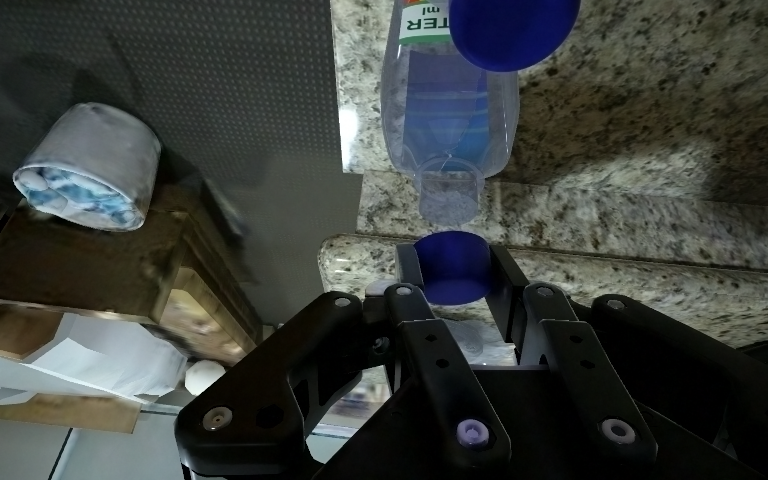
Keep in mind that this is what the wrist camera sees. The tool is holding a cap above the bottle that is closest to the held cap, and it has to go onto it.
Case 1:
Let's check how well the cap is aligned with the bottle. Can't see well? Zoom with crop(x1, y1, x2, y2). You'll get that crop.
crop(340, 160, 520, 340)
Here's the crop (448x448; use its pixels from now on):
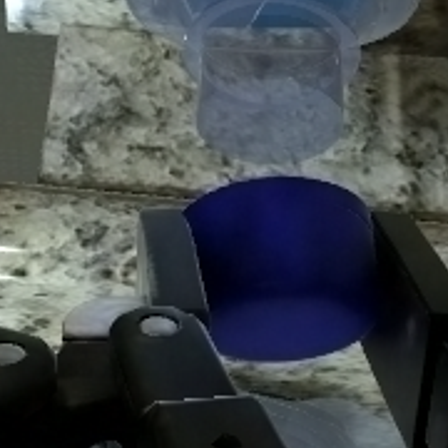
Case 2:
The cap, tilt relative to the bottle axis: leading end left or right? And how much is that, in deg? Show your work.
Leading end at (271, 225)
10 mm back along its center line: (276, 281)
If it were straight, that would be at (270, 282)
The difference has a component of 5.9 px right
At about 6.52 px/mm, that's 5.9 / 6.52 = 0.9 mm
Its rear end leans asin(0.9 / 10) = 5° that way, so its leading end points left
Answer: left, 5°
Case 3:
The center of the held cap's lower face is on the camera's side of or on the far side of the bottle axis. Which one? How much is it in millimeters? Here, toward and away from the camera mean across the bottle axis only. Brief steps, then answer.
Leading end at (271, 225), bottle at (269, 124)
Gap along the axis ≈ 21.3 mm
Pushed straight on, it lands at (273, 116)
Its miss has a component of 8.2 px towards the camera
Scale that way ≈ 3.33 px/mm
Offset = 8.2 / 3.33 = 2.5 mm
Answer: camera's side, 2.5 mm
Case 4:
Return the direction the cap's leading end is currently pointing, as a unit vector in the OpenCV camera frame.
[0.00, -0.85, 0.52]
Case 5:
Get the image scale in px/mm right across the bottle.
5.9
